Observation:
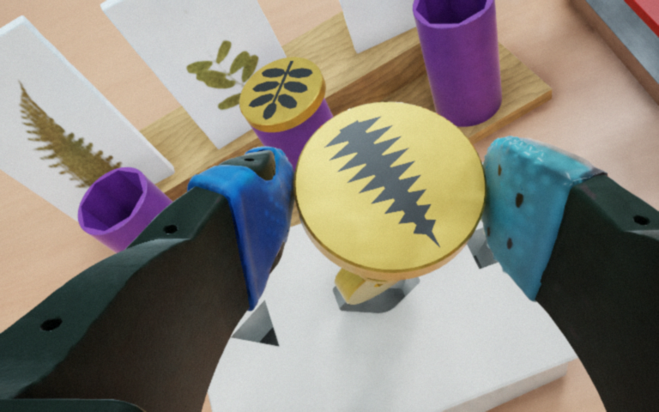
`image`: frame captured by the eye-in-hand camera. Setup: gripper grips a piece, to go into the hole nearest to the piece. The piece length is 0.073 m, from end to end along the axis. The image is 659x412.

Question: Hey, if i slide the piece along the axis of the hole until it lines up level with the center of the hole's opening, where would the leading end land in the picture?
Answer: [376, 285]

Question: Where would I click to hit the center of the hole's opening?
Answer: [376, 285]

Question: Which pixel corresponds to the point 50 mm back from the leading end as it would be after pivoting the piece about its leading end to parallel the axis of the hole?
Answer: [387, 222]

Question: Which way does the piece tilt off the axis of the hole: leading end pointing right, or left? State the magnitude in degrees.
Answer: Right, 1 degree

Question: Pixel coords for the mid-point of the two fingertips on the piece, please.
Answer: [386, 161]

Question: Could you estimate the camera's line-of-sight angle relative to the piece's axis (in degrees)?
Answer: 17 degrees

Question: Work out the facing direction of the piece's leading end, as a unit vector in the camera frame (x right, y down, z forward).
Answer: [0.05, 0.42, 0.91]

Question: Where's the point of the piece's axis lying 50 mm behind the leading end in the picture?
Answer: [384, 222]

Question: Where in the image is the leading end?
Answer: [377, 281]

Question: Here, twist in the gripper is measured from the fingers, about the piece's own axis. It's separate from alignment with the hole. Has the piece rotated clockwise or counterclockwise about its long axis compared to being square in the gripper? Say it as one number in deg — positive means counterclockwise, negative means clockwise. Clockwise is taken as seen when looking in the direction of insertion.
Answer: 31

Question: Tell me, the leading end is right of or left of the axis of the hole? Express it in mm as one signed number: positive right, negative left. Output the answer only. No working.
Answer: 0.0
